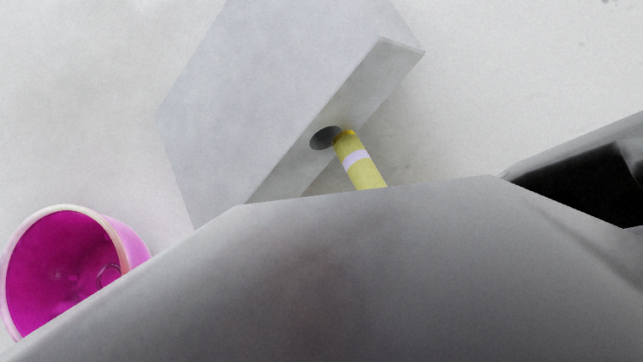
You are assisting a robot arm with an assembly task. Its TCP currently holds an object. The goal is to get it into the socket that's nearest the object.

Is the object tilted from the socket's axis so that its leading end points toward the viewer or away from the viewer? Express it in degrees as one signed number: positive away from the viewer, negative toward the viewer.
-1.6
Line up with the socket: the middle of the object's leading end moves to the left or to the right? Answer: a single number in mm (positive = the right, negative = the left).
-4
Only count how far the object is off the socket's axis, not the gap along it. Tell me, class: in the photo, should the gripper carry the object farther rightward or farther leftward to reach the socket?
It should carry it farther leftward.
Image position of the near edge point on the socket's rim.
(320, 129)
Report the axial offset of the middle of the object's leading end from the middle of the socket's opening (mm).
0 mm
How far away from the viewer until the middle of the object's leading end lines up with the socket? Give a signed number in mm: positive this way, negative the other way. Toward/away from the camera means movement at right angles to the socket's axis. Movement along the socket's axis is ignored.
-4
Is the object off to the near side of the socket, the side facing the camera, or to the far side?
far
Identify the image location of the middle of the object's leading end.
(342, 137)
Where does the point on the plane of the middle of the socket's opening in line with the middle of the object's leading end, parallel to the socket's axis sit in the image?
(342, 136)
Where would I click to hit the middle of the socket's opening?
(325, 138)
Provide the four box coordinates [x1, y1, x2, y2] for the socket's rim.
[309, 125, 342, 150]
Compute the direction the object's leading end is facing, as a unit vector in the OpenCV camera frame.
[-0.41, -0.77, 0.48]
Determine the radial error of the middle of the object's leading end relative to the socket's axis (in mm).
6 mm
